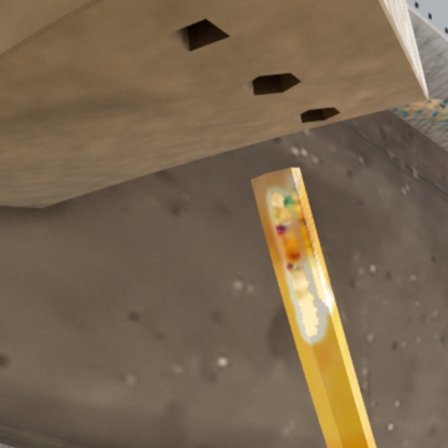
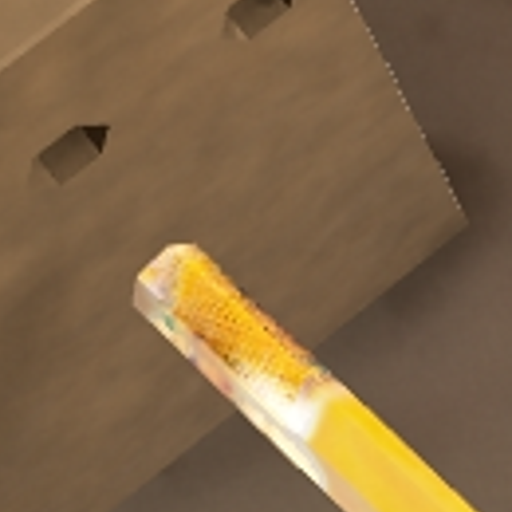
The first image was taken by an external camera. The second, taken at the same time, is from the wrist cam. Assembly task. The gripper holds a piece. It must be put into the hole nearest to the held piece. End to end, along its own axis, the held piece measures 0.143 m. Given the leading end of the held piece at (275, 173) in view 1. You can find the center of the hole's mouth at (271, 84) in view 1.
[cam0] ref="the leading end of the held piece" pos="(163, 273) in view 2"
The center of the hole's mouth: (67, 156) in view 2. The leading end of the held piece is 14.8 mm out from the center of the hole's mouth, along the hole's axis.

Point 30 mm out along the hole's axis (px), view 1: (301, 266)
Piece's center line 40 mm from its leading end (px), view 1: (340, 407)
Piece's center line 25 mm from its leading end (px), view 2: (341, 446)
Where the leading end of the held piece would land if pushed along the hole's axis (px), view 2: (73, 161)
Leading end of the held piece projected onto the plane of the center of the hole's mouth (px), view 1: (262, 87)
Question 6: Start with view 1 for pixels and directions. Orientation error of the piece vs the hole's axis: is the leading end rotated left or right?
Left
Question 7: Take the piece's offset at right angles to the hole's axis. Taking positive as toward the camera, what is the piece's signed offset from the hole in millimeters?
-1 mm
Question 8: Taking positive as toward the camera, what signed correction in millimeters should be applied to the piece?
+1 mm
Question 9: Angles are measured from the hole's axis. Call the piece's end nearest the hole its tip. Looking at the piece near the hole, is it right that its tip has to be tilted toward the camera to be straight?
No
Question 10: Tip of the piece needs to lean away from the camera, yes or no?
Yes
